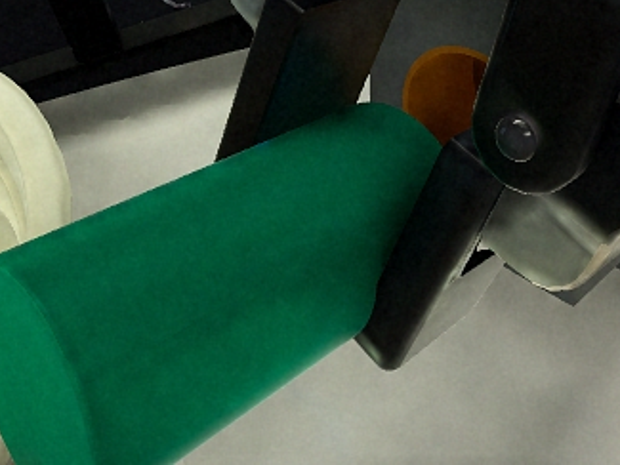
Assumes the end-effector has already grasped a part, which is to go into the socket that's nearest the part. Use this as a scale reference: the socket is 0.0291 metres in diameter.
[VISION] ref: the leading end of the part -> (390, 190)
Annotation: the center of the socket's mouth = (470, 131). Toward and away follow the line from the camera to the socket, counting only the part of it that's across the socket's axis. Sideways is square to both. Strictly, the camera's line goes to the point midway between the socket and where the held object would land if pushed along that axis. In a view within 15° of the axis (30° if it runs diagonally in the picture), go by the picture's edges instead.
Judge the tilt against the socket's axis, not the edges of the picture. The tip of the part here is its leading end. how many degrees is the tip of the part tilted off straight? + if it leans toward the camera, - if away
-7°

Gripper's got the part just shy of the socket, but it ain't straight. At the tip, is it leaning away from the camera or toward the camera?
Away
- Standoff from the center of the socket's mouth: 23.9 mm
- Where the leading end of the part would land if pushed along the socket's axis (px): (485, 129)
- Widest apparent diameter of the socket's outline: 172 px
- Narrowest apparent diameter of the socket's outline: 116 px

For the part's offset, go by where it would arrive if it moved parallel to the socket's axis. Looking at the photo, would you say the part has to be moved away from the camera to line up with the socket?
Yes

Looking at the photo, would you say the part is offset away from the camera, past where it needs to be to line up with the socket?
No

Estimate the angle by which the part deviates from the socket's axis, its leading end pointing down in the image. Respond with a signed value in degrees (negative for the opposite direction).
2

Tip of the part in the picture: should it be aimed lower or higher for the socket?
higher
